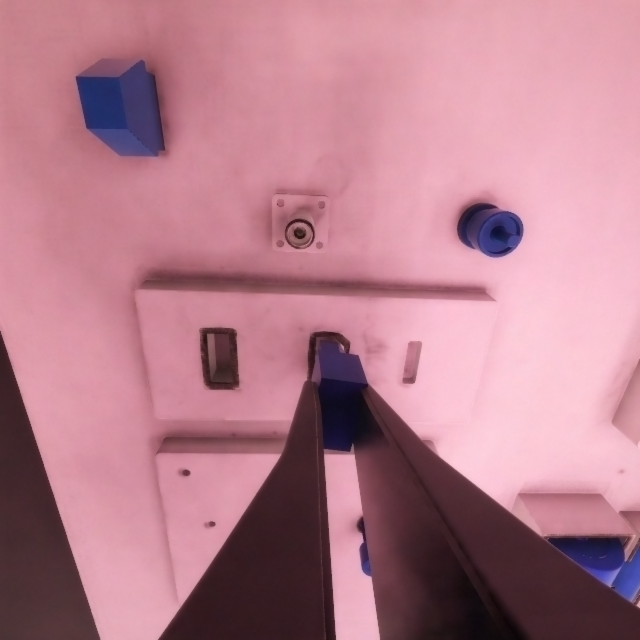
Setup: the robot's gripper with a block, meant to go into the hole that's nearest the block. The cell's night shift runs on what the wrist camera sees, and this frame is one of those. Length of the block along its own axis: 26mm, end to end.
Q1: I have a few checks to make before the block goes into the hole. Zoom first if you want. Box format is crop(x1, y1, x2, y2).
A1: crop(250, 290, 420, 460)
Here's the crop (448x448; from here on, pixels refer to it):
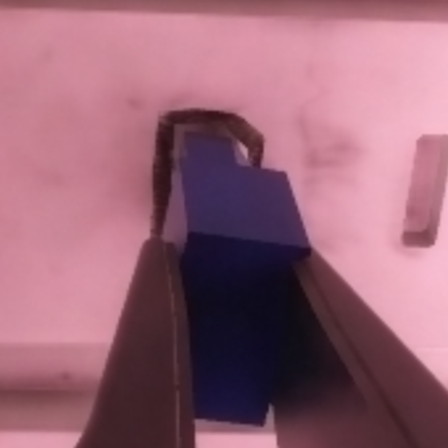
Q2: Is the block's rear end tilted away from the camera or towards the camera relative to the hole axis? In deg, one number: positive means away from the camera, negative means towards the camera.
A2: -2
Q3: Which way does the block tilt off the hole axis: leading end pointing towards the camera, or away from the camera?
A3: away
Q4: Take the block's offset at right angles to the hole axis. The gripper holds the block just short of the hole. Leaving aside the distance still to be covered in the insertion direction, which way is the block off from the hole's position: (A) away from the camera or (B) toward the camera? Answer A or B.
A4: B
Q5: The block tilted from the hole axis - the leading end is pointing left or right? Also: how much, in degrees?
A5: left, 1°
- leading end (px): (206, 200)
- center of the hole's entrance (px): (208, 187)
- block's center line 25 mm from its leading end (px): (226, 324)
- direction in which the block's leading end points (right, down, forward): [-0.06, -0.37, 0.93]
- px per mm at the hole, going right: 7.7
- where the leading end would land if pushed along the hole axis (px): (202, 166)
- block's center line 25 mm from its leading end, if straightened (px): (221, 333)
